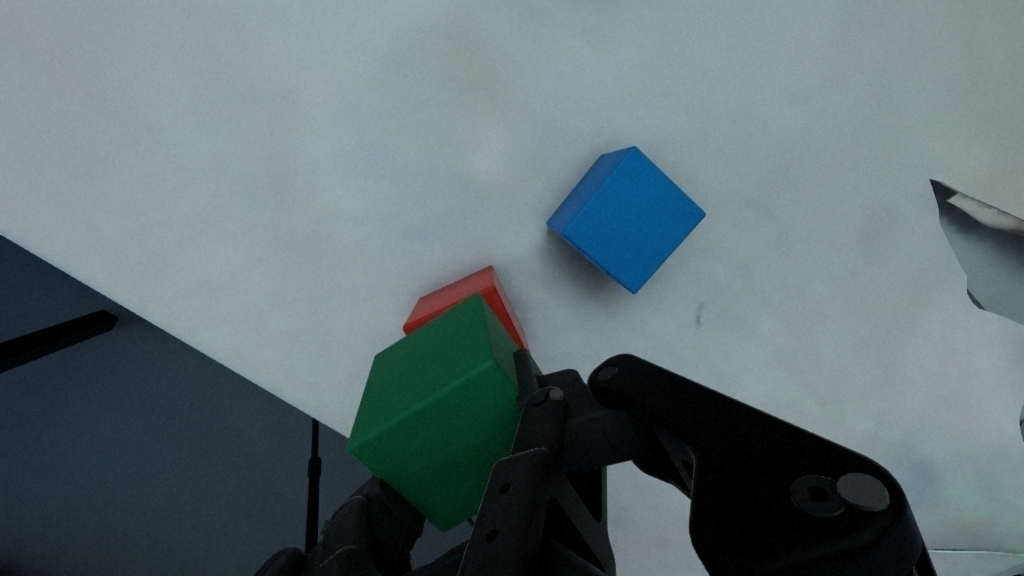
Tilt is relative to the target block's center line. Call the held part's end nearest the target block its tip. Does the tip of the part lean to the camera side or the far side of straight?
It leans to the camera side, by 6°.

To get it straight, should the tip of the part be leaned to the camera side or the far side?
Lean it 6° to the far side.

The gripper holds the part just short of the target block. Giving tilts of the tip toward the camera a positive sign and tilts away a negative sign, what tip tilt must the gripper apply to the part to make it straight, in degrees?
-6°

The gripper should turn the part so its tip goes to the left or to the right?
So the tip goes to the right.

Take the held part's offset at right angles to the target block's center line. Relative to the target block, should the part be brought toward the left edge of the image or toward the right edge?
It should be brought toward the right edge.

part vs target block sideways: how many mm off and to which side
4.1 mm, left

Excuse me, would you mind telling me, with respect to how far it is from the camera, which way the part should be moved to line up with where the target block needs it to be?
Farther from the camera

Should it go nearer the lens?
No

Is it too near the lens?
Yes

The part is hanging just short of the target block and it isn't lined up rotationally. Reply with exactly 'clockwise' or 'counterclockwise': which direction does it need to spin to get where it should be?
clockwise

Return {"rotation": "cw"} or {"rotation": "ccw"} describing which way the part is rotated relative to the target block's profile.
{"rotation": "ccw"}

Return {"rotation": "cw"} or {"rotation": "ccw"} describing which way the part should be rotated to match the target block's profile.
{"rotation": "cw"}
